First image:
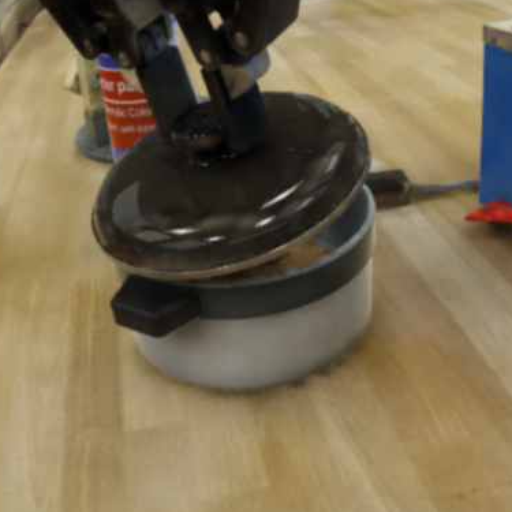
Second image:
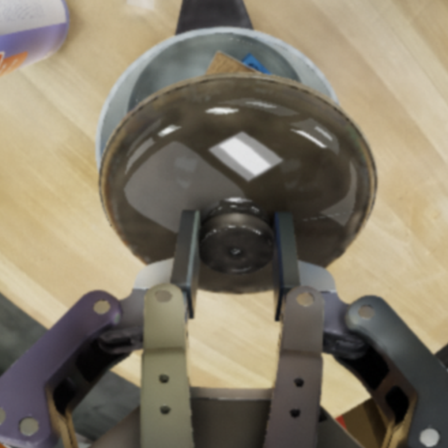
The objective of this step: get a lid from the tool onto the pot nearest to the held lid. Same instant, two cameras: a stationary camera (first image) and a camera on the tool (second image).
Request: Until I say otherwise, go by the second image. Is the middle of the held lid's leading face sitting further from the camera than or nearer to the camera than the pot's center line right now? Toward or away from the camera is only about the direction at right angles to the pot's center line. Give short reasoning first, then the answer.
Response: The second image: leading end at (238, 200), pot at (222, 157)
The first image: leading end at (228, 180), pot at (238, 207)
Let g be the gap along the axis, d the offset away from the second image's camera, and s the offset to the right in the second image
s ≈ 4.6 mm
In the second image it looks 19.9 mm out along the axis: 0.38 g + 0.92 d - 0.03 s = 19.9
In the first image it looks 12.0 mm out along the axis: 0.89 g - 0.39 d - 0.23 s = 12.0
Solving: g = 20.5 mm, d = 13.3 mm
Final answer: Further

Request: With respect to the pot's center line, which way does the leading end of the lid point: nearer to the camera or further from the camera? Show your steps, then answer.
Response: If it were straight, the lid would be seen about 29° from end-on
It's seen about 41° from end-on
Its rear end leans 41 - 29 = 12° further from the camera, so its leading end points nearer to the camera
Final answer: Nearer
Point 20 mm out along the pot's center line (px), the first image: (234, 168)
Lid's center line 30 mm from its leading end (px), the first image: (207, 121)
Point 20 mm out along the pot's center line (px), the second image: (224, 174)
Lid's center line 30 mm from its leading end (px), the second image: (237, 249)
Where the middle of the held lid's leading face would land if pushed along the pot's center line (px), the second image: (235, 180)
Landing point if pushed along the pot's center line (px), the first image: (233, 222)

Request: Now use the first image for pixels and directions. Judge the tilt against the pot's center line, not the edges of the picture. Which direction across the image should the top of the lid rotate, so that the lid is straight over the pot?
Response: Right
